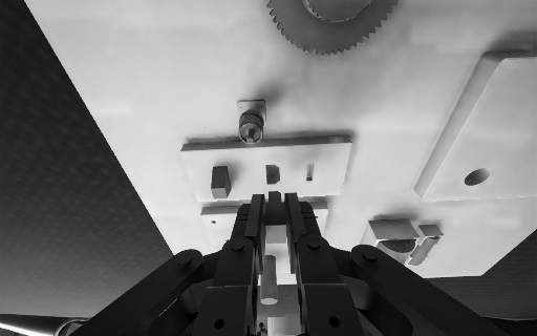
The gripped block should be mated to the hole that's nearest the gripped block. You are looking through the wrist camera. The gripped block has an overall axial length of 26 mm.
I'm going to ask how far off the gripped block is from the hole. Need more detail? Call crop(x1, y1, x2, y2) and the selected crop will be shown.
crop(230, 140, 340, 250)
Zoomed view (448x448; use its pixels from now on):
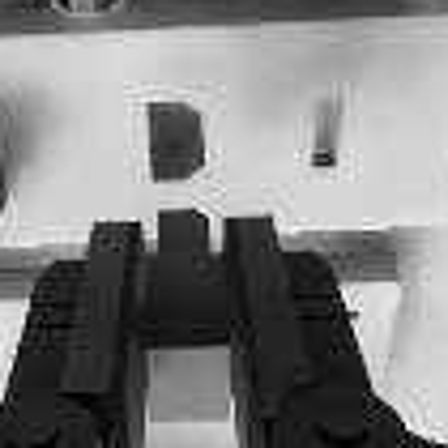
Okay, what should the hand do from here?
Tilt the gripped block's rear end 6 degrees toward the camera, pivoting on its leading end. Move the gripped block 0.004 m toward the camera. Then slide it straight in.
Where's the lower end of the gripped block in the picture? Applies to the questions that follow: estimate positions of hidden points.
[184, 241]
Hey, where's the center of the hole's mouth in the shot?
[177, 143]
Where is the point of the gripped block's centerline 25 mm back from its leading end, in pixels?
[188, 380]
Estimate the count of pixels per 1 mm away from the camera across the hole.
4.2
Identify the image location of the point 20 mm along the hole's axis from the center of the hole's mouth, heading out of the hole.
[182, 221]
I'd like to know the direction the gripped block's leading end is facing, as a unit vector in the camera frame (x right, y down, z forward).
[0.00, -0.70, 0.72]
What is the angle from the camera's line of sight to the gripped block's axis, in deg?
52 degrees
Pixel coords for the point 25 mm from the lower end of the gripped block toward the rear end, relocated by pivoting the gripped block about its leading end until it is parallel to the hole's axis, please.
[192, 370]
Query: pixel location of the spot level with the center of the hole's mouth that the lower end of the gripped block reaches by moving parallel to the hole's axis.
[178, 158]
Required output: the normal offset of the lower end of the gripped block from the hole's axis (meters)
0.004 m
